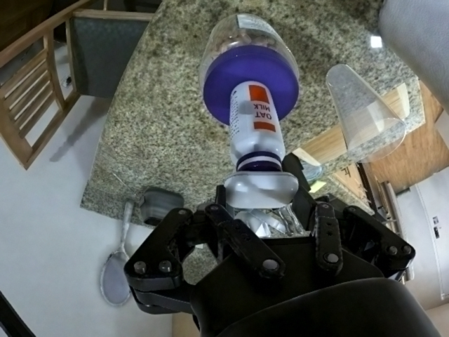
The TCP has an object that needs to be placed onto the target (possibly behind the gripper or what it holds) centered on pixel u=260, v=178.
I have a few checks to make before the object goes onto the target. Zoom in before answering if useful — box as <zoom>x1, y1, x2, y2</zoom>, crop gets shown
<zoom>200, 120, 300, 220</zoom>
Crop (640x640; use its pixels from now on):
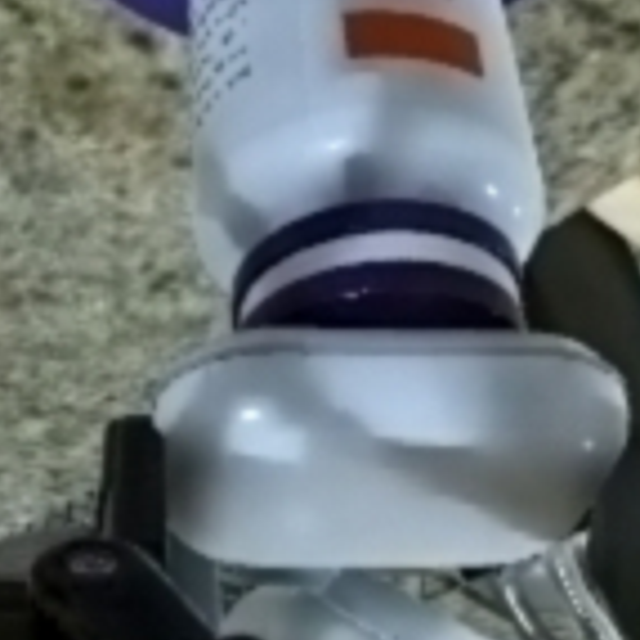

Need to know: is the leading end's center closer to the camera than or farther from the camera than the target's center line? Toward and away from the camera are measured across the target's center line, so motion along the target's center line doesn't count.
farther

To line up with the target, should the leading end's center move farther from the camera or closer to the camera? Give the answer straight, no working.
closer
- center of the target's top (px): (383, 375)
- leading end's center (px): (380, 393)
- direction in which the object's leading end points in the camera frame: [0.02, -0.83, 0.55]
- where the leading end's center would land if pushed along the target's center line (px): (380, 384)
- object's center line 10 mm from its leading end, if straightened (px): (387, 462)
